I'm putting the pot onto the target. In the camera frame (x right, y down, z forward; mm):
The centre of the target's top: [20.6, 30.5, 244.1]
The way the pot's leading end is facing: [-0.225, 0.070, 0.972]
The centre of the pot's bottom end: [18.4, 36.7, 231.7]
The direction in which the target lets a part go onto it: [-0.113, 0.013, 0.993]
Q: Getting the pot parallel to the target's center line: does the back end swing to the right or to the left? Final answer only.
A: left

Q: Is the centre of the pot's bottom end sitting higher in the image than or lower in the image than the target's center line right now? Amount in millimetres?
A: 6.4 mm lower

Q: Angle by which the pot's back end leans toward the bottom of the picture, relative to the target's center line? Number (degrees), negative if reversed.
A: -3

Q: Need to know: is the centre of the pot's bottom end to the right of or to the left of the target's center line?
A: left
